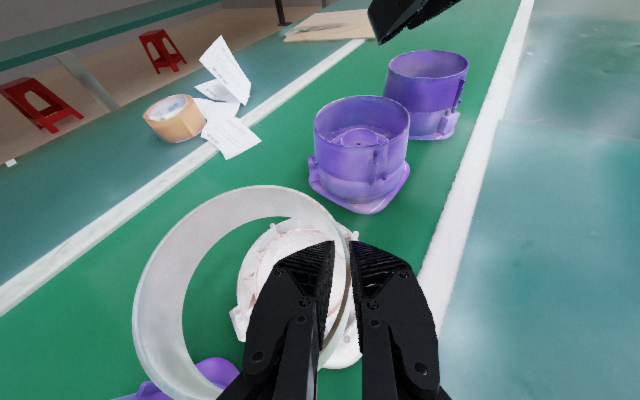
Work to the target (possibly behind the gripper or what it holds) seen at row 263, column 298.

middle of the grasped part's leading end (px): [267, 286]
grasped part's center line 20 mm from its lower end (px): [259, 278]
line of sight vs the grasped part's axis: 20.3 degrees
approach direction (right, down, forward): [0.12, 0.62, 0.78]
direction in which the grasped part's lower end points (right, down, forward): [0.04, 0.58, 0.81]
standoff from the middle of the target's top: 16.7 mm
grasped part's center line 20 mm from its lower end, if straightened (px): [257, 277]
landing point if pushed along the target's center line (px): [273, 292]
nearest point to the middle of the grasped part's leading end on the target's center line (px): [294, 256]
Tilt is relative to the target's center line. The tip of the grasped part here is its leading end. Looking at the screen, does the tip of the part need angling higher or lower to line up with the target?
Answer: Lower
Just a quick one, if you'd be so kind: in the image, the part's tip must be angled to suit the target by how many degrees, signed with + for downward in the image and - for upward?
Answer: +2.9°
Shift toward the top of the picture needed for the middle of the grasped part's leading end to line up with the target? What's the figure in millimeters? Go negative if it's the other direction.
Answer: 23.0
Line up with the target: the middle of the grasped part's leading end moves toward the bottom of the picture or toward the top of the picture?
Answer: up
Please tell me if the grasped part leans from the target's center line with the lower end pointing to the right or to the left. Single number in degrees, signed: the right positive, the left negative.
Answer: -4.6
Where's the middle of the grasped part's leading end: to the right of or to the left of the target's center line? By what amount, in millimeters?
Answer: left, 19.3 mm
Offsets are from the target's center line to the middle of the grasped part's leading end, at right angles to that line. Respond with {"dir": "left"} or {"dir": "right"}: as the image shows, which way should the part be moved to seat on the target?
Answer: {"dir": "right"}
